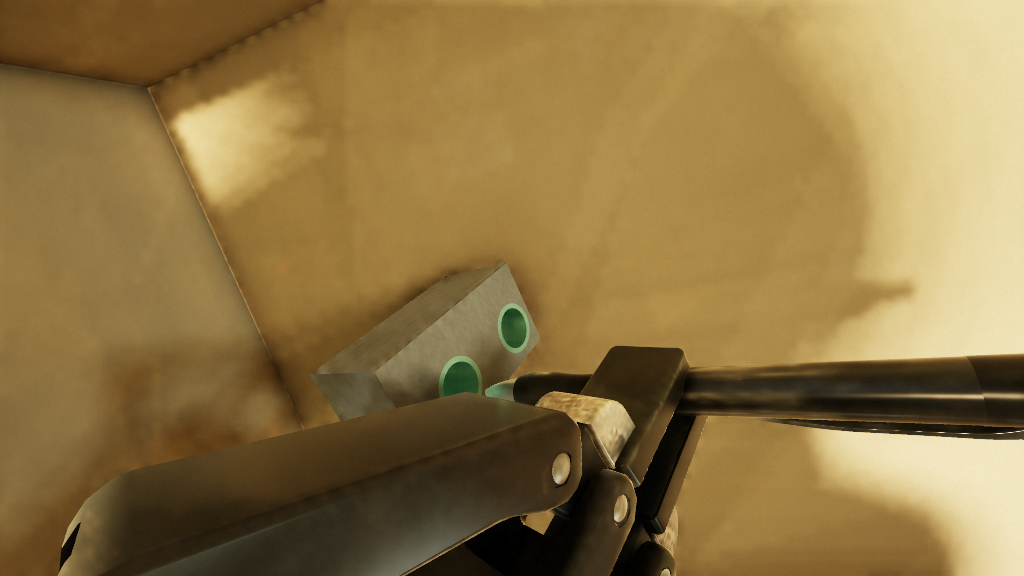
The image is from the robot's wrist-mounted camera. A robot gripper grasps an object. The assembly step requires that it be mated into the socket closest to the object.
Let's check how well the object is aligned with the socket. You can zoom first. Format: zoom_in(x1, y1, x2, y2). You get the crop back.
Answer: zoom_in(390, 290, 600, 500)
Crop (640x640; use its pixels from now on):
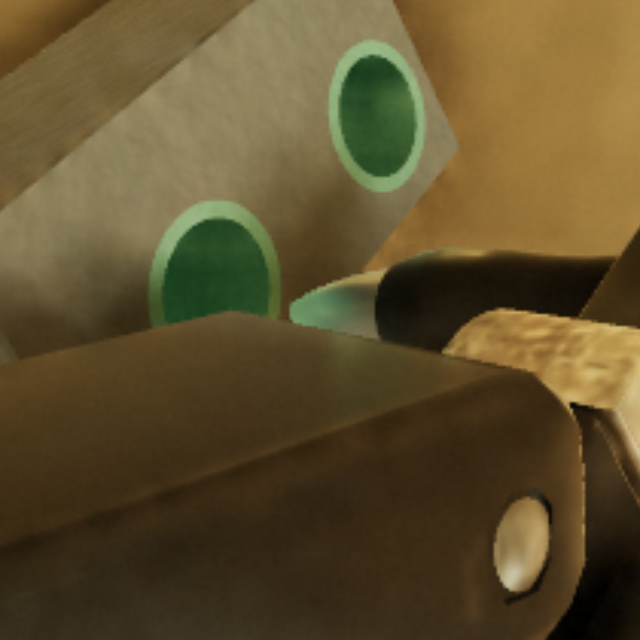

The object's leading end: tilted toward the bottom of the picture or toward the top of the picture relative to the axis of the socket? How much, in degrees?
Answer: 0.8 deg down

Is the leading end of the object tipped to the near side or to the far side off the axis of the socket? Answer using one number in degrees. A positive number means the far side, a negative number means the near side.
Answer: 0.0

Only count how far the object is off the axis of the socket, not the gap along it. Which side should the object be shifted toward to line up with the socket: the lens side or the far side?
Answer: the lens side

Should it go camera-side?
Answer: Yes.
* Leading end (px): (294, 312)
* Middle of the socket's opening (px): (218, 291)
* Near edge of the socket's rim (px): (162, 290)
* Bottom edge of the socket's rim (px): (215, 367)
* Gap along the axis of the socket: 5.8 mm
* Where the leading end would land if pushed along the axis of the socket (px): (260, 311)
